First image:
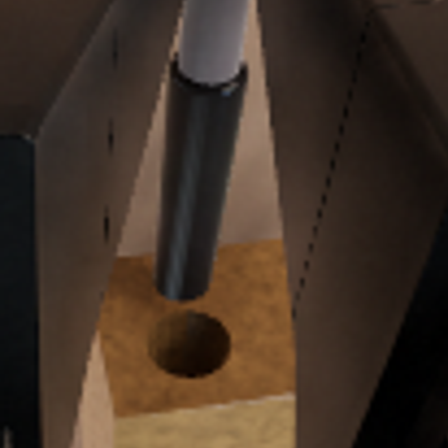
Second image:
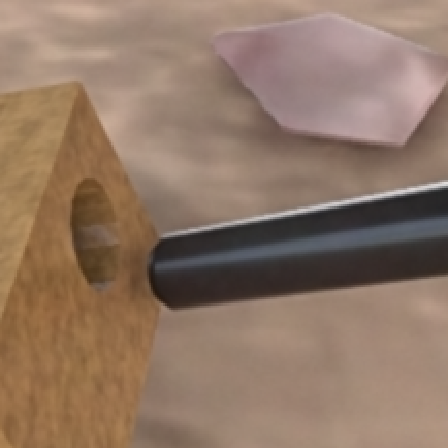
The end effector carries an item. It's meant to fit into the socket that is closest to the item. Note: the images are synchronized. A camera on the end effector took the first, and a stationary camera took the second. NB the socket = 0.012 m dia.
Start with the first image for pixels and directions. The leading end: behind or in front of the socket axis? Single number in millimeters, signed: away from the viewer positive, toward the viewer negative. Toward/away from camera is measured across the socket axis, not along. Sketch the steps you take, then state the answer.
The first image: leading end at (181, 285), socket at (188, 343)
The second image: leading end at (158, 275), socket at (96, 234)
Let g be the gap along the axis, d the offset away from the first image's camera, and s the offset to the right in the first image
s ≈ -2.0 mm
In the first image it looks 8.2 mm out along the axis: 0.59 g + 0.81 d + 0.01 s = 8.2
In the second image it looks 6.0 mm out along the axis: 0.92 g + 0.18 d - 0.36 s = 6.0
Solving: g = 4.4 mm, d = 7.0 mm
Final answer: 7.0
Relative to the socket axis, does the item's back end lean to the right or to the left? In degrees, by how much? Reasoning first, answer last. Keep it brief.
Leading end at (181, 285)
30 mm back along its center line: (199, 141)
If it were straight, that would be at (196, 136)
The difference has a component of 3.8 px to the right
At about 7.94 px/mm, that's 3.8 / 7.94 = 0.5 mm
Its back end leans asin(0.5 / 30) = 1° that way, so its leading end points to the left
Final answer: Right, 1°
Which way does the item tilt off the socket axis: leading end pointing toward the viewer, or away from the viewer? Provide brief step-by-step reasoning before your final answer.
Leading end at (181, 285)
30 mm back along its center line: (199, 141)
If it were straight, that would be at (196, 136)
The difference has a component of 4.5 px toward the viewer
At about 5.5 px/mm, that's 4.5 / 5.5 = 0.8 mm
Its back end leans asin(0.8 / 30) = 2° that way, so its leading end points away from the viewer
Final answer: Away
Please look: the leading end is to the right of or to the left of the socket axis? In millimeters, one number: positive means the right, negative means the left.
-2.0
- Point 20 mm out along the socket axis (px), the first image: (199, 254)
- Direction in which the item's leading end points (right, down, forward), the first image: [-0.05, 0.81, 0.58]
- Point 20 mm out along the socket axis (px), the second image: (275, 206)
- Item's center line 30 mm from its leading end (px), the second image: (426, 232)
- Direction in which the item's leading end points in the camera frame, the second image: [-0.95, 0.18, 0.24]
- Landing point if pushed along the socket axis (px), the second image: (120, 280)
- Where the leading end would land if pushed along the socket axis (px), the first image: (179, 304)
